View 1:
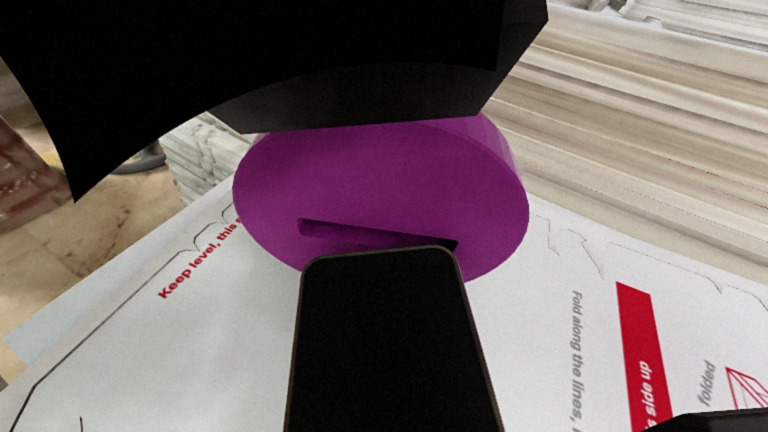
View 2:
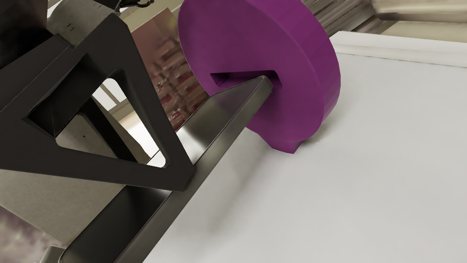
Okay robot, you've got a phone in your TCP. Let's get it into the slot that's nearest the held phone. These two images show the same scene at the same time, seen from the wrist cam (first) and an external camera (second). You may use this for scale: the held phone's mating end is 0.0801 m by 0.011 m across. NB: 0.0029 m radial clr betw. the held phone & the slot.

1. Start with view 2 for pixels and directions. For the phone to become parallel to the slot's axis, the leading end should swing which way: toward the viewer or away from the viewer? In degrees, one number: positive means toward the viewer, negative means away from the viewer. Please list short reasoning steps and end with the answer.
If it were straight, the phone would be seen about 61° from end-on
It's seen about 52° from end-on
Its back end leans 61 - 52 = 9° toward the viewer, so its leading end points away from the viewer
So: 9
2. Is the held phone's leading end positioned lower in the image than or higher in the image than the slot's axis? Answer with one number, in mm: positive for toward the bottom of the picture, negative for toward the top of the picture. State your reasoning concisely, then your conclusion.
Leading end at (240, 89), slot at (241, 80)
Gap along the axis ≈ 6.4 mm
Pushed straight in, it lands at (245, 84)
Its miss has a component of 5.6 px toward the bottom of the picture
Scale that way ≈ 1.18 px/mm
Offset = 5.6 / 1.18 = 4.7 mm
So: 4.7
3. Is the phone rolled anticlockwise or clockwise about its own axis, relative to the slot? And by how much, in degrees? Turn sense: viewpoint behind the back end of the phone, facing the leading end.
10 deg anticlockwise
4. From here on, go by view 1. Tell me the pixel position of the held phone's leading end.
(378, 252)
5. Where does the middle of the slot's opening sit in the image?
(377, 238)
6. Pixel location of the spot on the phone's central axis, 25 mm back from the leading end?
(381, 297)
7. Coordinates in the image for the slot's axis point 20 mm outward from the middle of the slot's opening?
(373, 271)
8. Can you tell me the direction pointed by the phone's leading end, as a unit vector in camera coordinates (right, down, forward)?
[-0.08, -0.78, 0.62]
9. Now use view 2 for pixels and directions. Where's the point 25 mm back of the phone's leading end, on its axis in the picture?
(224, 107)
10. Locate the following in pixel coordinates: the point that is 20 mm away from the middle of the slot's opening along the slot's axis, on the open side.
(226, 95)
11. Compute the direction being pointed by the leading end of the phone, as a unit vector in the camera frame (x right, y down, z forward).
[0.53, -0.68, 0.50]
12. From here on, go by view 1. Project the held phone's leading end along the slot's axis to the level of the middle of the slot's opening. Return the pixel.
(379, 242)
